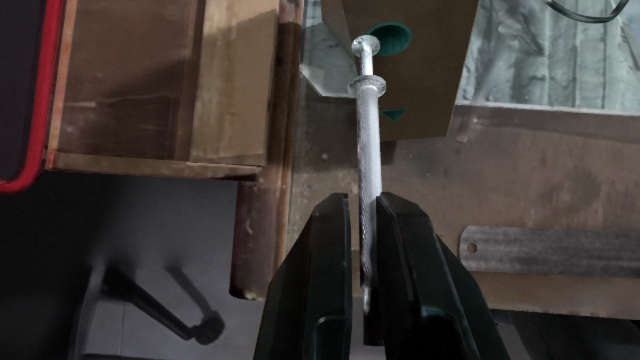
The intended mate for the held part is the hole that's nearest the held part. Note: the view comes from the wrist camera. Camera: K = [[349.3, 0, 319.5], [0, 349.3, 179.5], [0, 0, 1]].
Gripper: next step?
Shift the held part 7.8 mm right. Then guide it straight in.
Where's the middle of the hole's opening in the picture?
[387, 40]
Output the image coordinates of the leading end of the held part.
[365, 45]
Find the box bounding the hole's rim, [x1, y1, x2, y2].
[366, 25, 408, 53]
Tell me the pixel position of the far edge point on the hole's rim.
[387, 53]
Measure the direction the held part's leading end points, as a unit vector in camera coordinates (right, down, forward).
[0.02, -0.95, 0.33]
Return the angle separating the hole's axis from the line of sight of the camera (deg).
50 degrees
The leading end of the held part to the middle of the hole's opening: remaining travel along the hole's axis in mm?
1.5 mm
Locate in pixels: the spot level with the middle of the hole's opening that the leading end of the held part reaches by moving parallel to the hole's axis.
[365, 41]
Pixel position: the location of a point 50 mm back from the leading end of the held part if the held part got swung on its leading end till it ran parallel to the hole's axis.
[369, 176]
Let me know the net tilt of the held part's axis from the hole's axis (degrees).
1 degree
